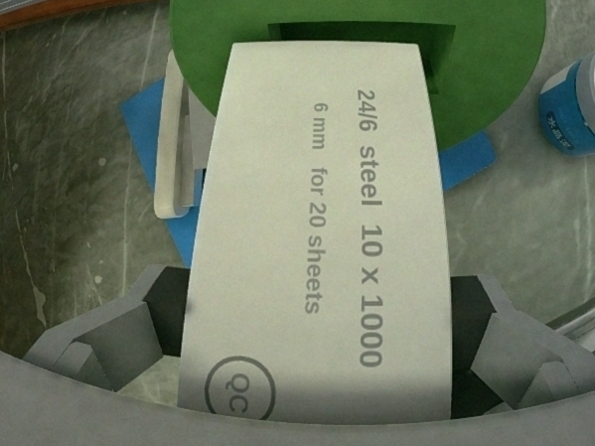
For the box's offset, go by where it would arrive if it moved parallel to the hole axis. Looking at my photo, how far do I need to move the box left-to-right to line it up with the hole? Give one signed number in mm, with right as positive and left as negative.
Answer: +12 mm

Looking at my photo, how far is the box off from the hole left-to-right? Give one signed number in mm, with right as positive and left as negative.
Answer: -12 mm

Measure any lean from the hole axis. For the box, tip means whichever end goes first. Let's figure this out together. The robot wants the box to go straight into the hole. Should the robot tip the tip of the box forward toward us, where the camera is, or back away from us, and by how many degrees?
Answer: Back away from us, 6 degrees.

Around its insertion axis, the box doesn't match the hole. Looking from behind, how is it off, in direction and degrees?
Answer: Clockwise by 2°

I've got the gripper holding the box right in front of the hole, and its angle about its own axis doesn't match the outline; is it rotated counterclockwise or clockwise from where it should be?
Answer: It's rotated 2° clockwise from where it should be.

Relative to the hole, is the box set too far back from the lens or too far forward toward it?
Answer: Too far back from the lens, 3 mm.

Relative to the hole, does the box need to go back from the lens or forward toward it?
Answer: Forward toward the lens, 3 mm.

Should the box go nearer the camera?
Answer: Yes
